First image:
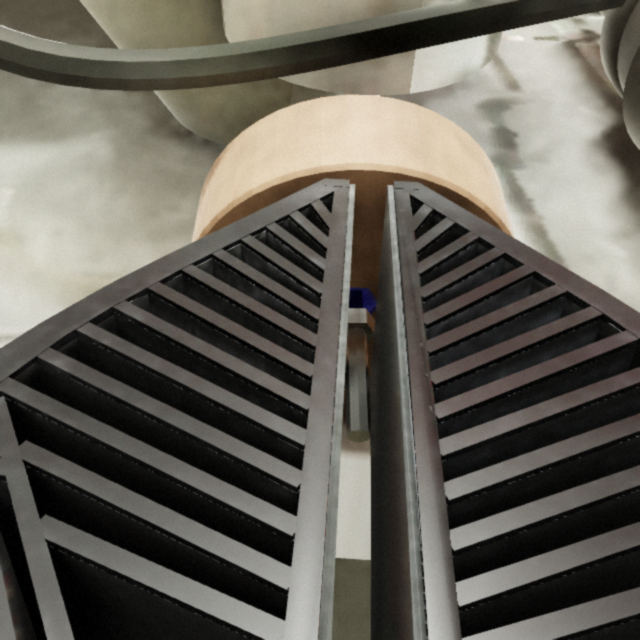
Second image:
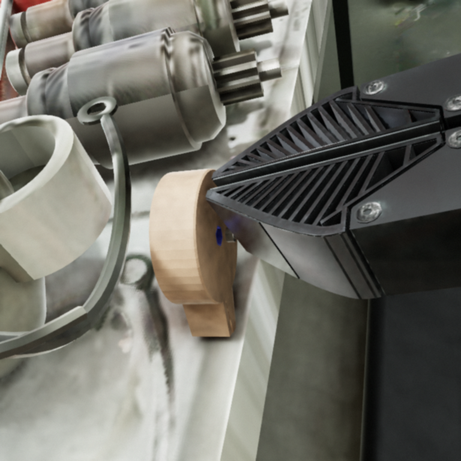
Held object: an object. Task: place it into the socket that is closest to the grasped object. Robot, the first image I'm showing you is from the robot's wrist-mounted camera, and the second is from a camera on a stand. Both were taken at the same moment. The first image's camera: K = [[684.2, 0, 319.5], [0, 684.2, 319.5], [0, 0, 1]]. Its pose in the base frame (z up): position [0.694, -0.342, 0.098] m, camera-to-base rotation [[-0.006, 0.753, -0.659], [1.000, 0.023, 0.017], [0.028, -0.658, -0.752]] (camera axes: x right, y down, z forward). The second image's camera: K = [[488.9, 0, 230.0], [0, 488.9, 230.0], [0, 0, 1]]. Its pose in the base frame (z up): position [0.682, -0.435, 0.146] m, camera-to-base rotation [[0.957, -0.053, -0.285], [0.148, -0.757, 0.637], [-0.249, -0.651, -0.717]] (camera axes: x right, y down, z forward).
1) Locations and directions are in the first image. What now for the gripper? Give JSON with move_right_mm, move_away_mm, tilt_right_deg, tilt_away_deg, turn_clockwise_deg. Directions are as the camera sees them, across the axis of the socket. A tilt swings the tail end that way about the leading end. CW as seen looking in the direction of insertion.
{"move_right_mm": -0.2, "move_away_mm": 0.0, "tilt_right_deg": 0, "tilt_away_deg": -1, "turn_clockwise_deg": 0}

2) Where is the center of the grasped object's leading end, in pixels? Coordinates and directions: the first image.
[354, 319]

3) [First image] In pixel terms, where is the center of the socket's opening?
[352, 304]

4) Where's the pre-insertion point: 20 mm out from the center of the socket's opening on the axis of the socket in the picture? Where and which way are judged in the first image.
[357, 436]

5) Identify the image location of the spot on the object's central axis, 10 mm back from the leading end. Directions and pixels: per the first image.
[357, 384]

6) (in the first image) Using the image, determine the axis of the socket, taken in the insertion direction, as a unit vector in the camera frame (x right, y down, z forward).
[0.01, -0.75, 0.66]

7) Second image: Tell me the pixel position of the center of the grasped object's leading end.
[227, 234]

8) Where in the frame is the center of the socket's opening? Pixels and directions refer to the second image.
[219, 235]

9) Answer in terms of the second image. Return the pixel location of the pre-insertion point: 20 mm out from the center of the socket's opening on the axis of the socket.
[280, 232]

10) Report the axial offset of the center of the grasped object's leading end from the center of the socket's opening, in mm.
2.7

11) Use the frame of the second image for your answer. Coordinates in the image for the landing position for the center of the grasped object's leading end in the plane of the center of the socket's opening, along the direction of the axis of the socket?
[219, 235]

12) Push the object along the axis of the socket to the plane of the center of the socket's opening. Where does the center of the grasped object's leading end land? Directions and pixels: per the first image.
[354, 304]
